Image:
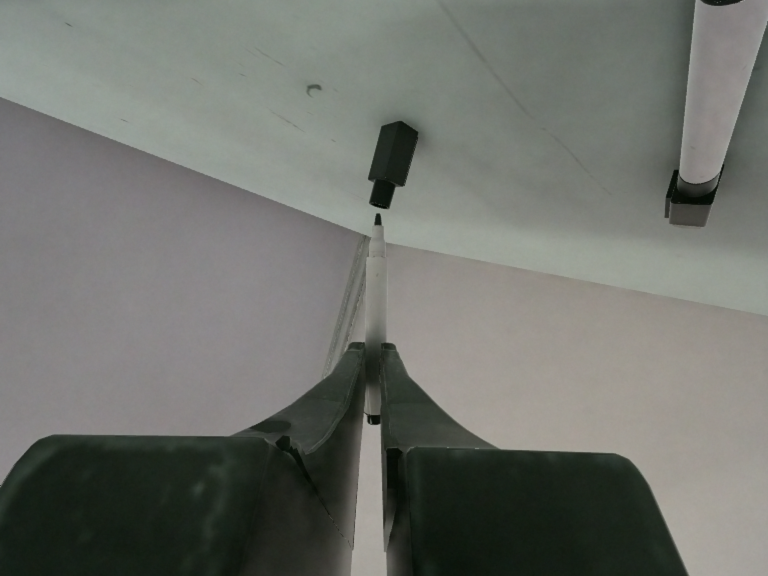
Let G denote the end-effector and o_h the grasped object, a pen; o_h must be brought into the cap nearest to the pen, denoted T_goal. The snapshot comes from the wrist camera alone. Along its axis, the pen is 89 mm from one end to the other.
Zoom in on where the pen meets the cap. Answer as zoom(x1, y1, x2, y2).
zoom(310, 180, 420, 290)
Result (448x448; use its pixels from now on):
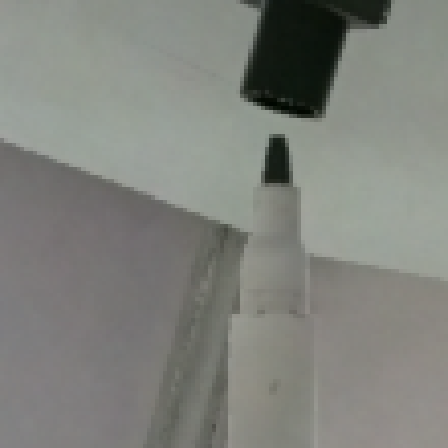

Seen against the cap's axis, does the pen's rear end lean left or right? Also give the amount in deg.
Right, 14°

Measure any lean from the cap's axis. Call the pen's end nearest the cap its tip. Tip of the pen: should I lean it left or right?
Right.

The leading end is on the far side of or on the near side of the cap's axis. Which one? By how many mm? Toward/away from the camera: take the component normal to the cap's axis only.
Can't tell exactly from this view: somewhere between 4.0 mm to the near side and 6.0 mm to the far side. A closer look or another angle would help.

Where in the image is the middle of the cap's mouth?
x=281, y=106

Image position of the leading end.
x=277, y=135

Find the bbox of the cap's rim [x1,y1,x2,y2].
[246, 94, 315, 117]

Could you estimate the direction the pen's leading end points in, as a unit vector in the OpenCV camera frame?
[0.02, -1.00, -0.06]

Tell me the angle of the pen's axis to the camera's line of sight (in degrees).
81°

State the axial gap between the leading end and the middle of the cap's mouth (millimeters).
3.4 mm

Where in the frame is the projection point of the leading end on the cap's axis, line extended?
x=272, y=138

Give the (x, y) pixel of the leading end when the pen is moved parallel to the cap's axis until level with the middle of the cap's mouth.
x=286, y=103

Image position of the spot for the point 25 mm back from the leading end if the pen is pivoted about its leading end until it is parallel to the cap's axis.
x=214, y=372
